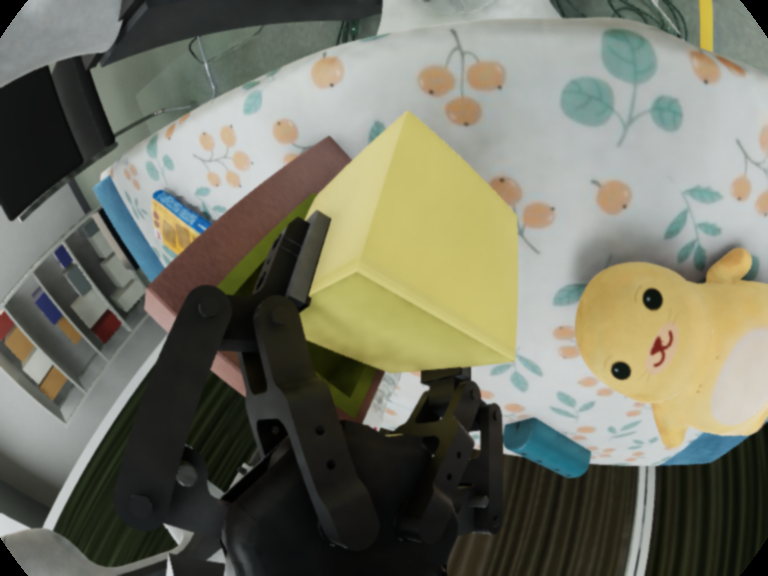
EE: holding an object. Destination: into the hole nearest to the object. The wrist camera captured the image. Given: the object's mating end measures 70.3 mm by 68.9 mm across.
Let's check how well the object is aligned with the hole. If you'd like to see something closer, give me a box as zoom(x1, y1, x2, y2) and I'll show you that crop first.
zoom(160, 70, 590, 500)
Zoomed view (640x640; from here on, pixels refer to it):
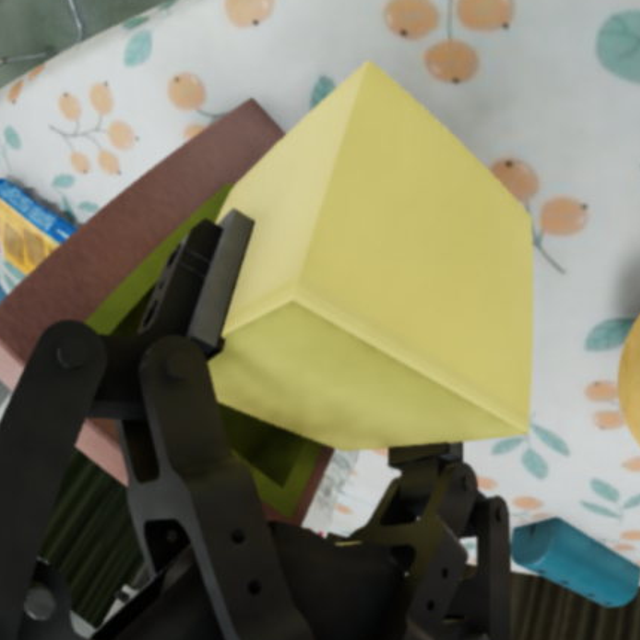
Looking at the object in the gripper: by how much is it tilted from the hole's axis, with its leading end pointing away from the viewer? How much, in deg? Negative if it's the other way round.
6
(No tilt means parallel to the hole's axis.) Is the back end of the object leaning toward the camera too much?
Yes
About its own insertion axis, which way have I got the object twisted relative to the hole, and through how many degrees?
Counterclockwise, through 17 degrees.
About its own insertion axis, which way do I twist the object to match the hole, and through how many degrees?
Clockwise, through 17 degrees.
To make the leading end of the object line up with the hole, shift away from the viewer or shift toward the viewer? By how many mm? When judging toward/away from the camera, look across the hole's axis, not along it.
toward, 4.0 mm
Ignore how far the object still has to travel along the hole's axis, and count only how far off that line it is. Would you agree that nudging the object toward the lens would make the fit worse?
No
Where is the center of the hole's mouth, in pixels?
[252, 337]
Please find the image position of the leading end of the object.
[283, 319]
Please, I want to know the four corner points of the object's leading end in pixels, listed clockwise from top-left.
[227, 187], [375, 282], [342, 451], [151, 373]
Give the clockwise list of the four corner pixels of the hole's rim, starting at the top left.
[229, 203], [355, 336], [282, 488], [105, 339]
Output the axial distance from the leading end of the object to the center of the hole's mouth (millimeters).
14.2 mm
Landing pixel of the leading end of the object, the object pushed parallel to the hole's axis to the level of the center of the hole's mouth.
[259, 331]
